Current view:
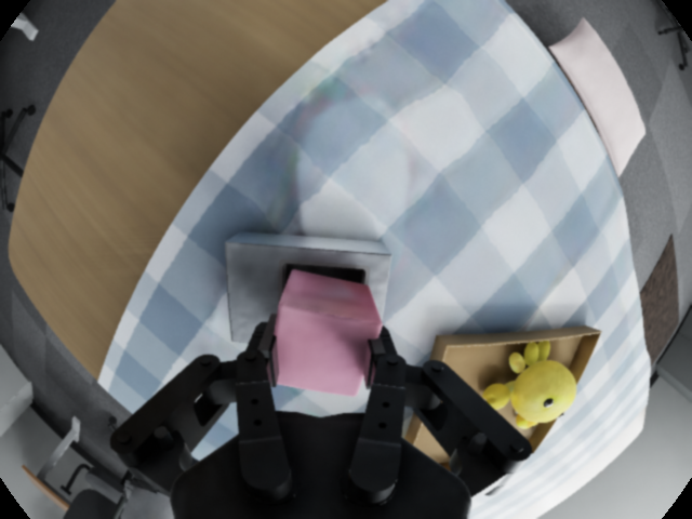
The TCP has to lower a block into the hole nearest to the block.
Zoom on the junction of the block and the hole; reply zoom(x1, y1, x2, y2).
zoom(240, 240, 390, 390)
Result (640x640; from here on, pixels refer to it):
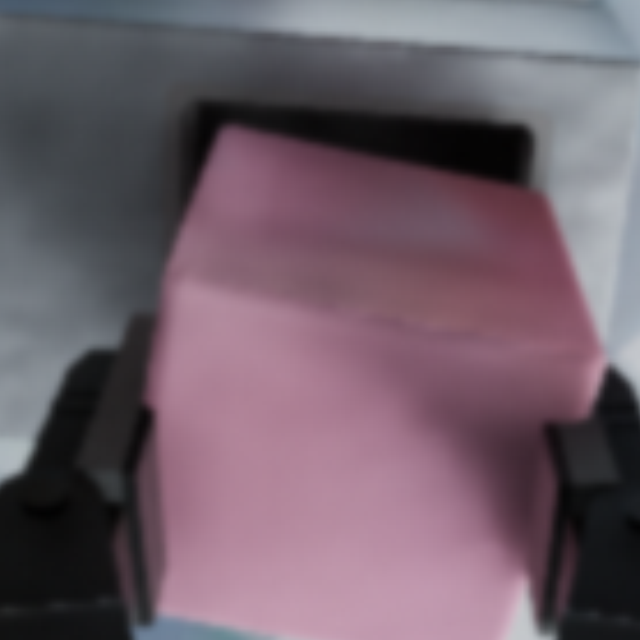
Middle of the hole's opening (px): (348, 273)
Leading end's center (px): (352, 304)
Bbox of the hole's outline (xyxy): [179, 97, 537, 426]
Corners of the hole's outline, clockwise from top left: (181, 97), (537, 125), (499, 426), (179, 402)
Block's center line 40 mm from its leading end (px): (347, 454)
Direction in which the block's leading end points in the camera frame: [-0.06, -0.28, 0.96]
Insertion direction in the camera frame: [-0.04, -0.29, 0.96]
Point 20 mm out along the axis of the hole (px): (341, 338)
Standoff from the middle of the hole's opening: 1 mm
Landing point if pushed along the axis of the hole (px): (352, 302)
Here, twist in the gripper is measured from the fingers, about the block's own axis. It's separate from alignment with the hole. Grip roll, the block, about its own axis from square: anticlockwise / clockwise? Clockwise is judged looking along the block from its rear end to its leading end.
Clockwise
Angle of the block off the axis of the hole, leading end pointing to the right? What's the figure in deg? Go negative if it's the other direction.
-1.3
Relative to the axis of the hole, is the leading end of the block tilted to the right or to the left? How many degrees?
Left, 1.3°
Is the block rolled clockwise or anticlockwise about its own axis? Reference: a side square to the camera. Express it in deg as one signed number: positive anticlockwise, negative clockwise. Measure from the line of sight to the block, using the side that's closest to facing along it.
-10.3
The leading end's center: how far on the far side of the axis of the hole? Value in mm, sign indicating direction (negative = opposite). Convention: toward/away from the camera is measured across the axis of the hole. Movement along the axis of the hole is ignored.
5
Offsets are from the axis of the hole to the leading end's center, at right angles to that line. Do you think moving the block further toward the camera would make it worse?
No
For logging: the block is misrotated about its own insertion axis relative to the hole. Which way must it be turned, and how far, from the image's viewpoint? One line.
counterclockwise 8.7 degrees
